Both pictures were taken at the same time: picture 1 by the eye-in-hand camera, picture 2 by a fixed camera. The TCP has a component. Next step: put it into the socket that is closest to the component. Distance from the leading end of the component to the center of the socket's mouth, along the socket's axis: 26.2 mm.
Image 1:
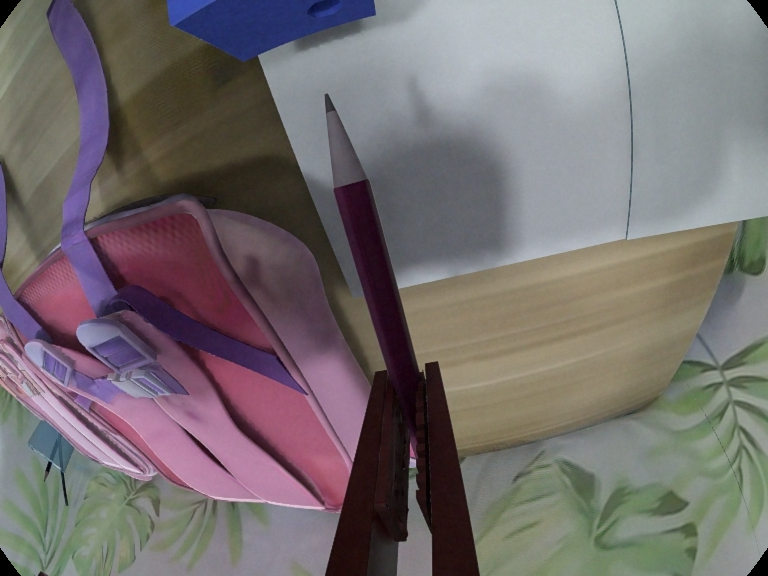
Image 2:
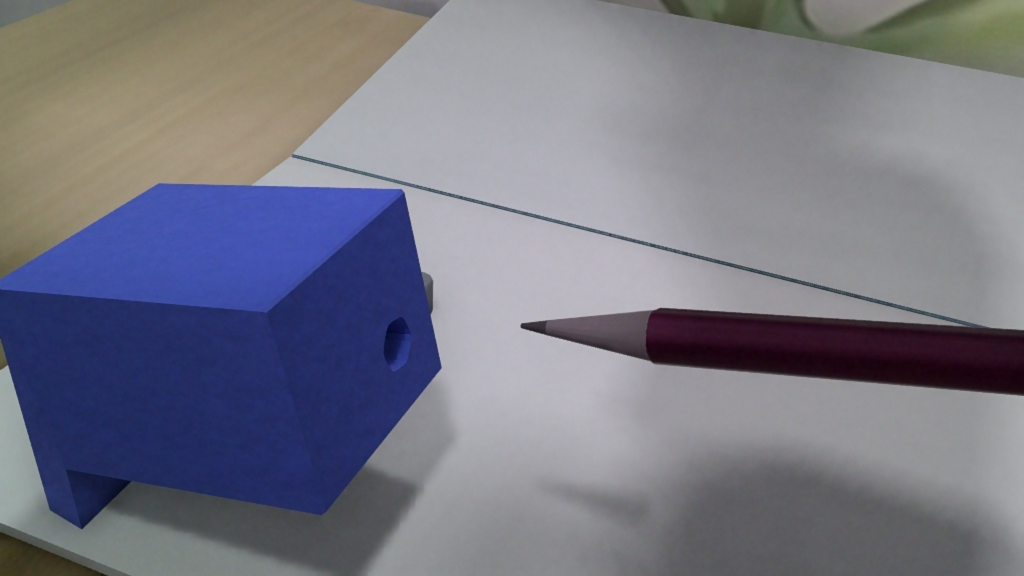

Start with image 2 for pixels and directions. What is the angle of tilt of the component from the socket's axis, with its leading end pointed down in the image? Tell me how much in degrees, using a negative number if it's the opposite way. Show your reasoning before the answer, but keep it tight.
Leading end at [521, 325]
50 mm back along its center line: [863, 350]
If it were straight, that would be at [863, 353]
The difference has a component of 2.9 px up in the image
At about 7.48 px/mm, that's 2.9 / 7.48 = 0.4 mm
Its rear end leans asin(0.4 / 50) = 0° that way
=> 0

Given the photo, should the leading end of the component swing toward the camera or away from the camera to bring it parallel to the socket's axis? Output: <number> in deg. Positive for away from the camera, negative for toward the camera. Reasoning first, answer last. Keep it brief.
If it were straight, the component would be seen about 67° from end-on
It's seen about 66° from end-on
Its rear end leans 67 - 66 = 1° toward the camera, so its leading end points away from the camera
=> -1

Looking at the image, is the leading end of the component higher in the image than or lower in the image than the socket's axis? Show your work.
Leading end at [521, 325], socket at [397, 344]
Gap along the axis ≈ 26.2 mm
Pushed straight in, it lands at [375, 313]
Its miss has a component of 28.1 px up in the image
Scale that way ≈ 5.96 px/mm
Offset = 28.1 / 5.96 = 4.7 mm
=> Higher

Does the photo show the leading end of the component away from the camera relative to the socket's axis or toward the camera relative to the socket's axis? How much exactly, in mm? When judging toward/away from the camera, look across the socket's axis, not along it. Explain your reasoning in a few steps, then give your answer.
Image 2: leading end at [521, 325], socket at [397, 344]
Image 1: leading end at [326, 94], socket at [324, 8]
Let g be the gap along the axis, d the offset away from image 2's camera, and s the offset downward in image 2
s ≈ -4.7 mm
In image 2 it looks 18.6 mm out along the axis: 0.87 g + 0.5 d + 0.01 s = 18.6
In image 1 it looks -4.9 mm across the axis (right is positive): 0.88 d - 0.48 s = -4.9
Solving: g = 26.1 mm, d = -8.1 mm
=> Toward, 8.1 mm
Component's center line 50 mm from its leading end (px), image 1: [384, 302]
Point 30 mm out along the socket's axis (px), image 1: [354, 109]
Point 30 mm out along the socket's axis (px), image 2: [560, 359]
